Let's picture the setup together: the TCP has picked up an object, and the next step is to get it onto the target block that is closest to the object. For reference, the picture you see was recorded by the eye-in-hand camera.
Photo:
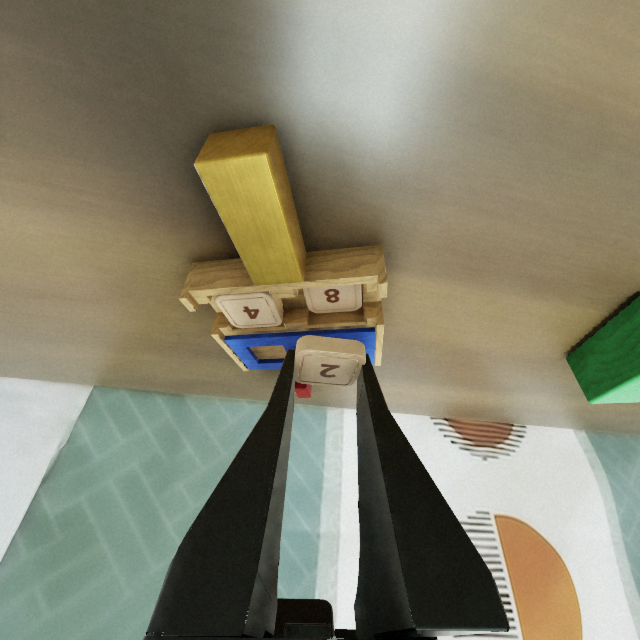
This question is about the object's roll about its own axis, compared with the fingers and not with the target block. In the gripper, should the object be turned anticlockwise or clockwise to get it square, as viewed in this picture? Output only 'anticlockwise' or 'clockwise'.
anticlockwise

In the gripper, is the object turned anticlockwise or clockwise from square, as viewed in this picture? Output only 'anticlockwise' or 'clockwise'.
clockwise

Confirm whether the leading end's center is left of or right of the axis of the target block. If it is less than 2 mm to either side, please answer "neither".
Left

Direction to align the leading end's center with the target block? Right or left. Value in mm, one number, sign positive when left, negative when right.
-2.5

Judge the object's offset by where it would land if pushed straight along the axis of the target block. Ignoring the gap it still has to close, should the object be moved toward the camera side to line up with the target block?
Yes

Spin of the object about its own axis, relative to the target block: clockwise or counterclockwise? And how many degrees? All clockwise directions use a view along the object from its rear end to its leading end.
17° clockwise

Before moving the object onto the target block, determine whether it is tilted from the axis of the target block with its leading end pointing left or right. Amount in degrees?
0°

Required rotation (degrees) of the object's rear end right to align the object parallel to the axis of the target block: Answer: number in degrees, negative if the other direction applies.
0

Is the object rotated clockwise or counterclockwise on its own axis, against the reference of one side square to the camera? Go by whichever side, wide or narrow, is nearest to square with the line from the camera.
Clockwise

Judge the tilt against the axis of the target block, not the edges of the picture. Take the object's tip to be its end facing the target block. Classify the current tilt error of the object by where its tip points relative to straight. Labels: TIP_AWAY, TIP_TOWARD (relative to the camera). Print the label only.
TIP_AWAY

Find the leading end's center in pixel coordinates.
(327, 355)

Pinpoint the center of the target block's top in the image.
(332, 296)

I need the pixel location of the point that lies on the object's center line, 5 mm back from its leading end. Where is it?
(327, 365)

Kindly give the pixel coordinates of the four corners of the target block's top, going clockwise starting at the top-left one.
(298, 279), (361, 273), (362, 311), (309, 314)

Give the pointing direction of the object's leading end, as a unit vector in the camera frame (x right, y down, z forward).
[0.02, -0.77, 0.63]

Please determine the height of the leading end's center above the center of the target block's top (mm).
31.7

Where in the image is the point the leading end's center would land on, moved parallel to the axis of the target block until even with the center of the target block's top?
(327, 298)

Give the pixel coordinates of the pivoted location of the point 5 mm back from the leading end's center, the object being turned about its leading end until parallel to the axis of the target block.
(327, 366)
